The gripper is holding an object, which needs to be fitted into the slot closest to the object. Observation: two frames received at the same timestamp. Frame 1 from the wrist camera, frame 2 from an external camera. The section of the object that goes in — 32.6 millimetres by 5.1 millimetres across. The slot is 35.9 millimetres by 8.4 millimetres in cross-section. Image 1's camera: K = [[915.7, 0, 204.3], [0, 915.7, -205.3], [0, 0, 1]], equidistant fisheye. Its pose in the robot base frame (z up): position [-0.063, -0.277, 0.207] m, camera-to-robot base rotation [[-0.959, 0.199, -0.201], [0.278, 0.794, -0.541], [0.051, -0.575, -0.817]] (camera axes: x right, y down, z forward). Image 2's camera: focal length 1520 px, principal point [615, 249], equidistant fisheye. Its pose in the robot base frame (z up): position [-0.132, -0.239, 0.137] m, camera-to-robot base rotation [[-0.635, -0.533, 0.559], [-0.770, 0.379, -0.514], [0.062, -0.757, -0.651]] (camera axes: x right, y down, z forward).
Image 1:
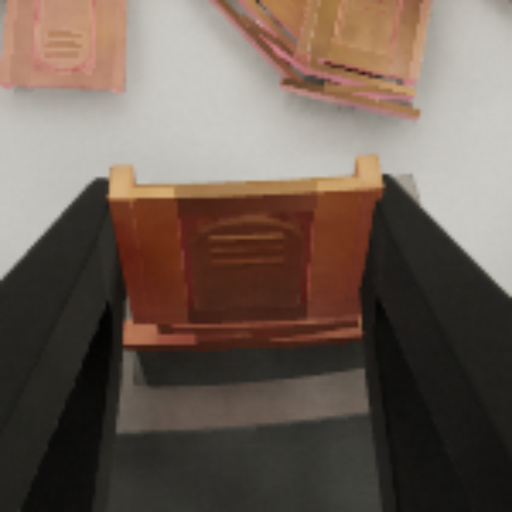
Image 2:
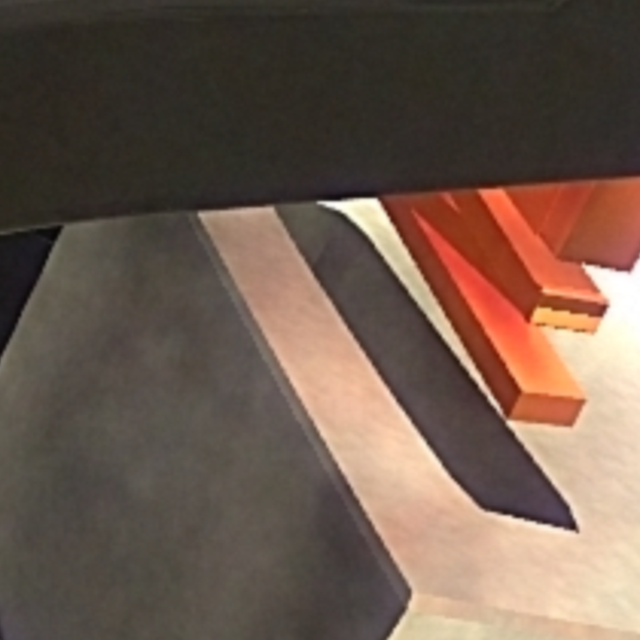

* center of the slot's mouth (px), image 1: [263, 357]
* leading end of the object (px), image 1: [247, 336]
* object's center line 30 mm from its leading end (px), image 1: [245, 212]
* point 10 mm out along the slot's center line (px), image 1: [257, 314]
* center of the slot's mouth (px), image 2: [398, 335]
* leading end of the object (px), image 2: [431, 247]
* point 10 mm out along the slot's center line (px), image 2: [483, 191]
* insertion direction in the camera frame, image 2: [-0.52, 0.83, 0.20]
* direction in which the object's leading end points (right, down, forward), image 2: [-0.43, 0.82, 0.37]
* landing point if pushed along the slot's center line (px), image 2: [389, 320]
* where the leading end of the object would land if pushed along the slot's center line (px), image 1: [251, 358]

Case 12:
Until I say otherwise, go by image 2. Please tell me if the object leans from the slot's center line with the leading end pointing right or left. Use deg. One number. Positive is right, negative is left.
+4.9

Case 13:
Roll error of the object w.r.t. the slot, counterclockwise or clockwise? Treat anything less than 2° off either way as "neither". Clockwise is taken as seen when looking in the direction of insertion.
neither

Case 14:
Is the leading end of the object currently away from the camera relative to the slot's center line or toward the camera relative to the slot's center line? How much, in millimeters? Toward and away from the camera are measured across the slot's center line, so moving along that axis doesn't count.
away, 1.5 mm

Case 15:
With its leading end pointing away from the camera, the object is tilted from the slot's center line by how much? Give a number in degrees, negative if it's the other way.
+9.6

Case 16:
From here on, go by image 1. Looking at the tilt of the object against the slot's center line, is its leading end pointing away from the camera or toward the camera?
away

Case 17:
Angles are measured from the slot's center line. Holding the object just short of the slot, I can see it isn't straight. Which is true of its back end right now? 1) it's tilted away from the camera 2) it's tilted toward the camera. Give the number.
2

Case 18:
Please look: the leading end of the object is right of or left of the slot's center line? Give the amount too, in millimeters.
left, 1.7 mm
